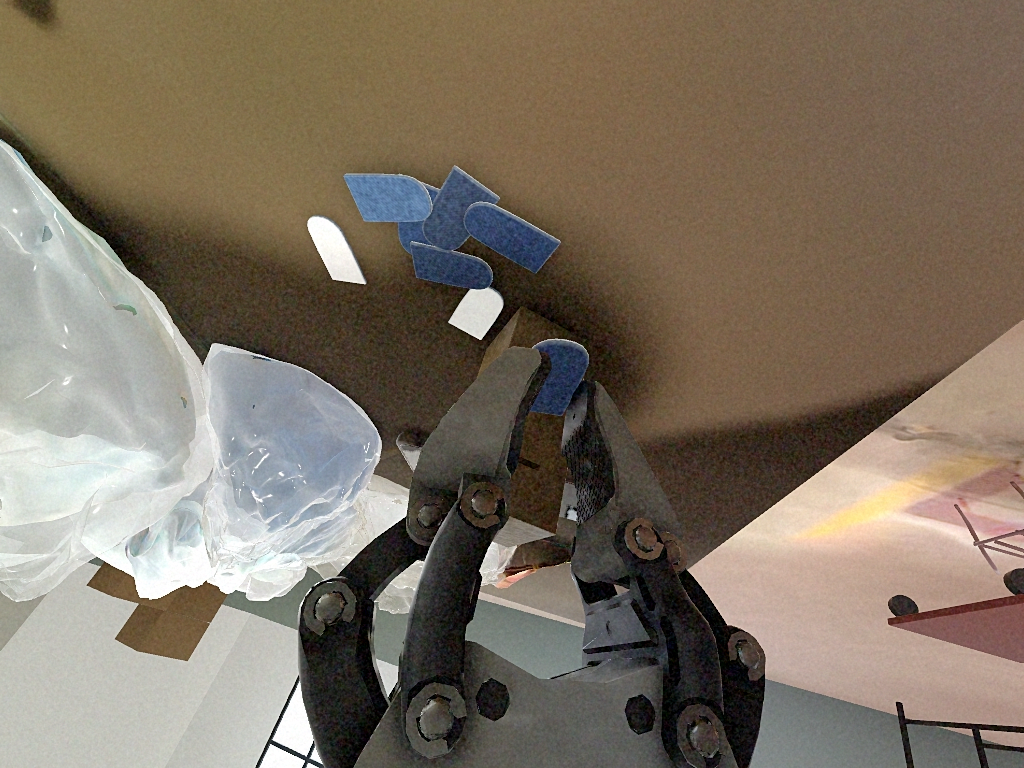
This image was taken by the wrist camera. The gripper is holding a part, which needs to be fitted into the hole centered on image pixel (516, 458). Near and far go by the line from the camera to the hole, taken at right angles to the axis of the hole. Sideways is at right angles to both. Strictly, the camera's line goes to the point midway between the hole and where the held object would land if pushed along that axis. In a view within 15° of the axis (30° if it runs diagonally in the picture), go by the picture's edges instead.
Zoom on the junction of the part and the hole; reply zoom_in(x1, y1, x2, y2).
zoom_in(380, 250, 670, 540)
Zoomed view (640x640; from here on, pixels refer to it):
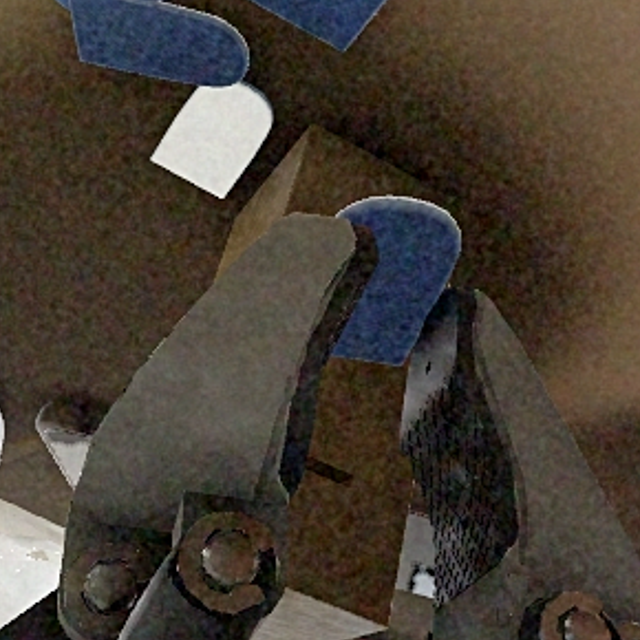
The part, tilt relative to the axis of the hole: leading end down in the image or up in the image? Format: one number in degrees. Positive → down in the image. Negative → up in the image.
+14.1
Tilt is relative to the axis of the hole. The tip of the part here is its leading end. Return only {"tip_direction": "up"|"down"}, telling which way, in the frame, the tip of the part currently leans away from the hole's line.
{"tip_direction": "down"}
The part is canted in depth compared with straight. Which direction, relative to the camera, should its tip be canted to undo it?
Toward the camera
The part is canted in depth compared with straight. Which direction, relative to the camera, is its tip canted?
Away from the camera
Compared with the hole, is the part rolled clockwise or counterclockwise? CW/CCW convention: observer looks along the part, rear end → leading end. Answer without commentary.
Counterclockwise
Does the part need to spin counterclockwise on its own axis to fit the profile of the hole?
No
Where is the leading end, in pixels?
(341, 353)
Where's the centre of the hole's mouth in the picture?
(302, 460)
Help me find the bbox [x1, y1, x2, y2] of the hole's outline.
[248, 431, 353, 488]
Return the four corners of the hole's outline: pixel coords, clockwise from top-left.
(252, 431), (353, 475), (350, 488), (248, 444)
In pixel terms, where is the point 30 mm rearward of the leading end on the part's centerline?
(395, 236)
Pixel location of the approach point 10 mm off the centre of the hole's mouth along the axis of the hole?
(328, 443)
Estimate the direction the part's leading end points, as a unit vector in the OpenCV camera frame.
[-0.19, 0.55, 0.81]
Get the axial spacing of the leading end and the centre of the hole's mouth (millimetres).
25.9 mm
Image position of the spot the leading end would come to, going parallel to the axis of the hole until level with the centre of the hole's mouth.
(271, 406)
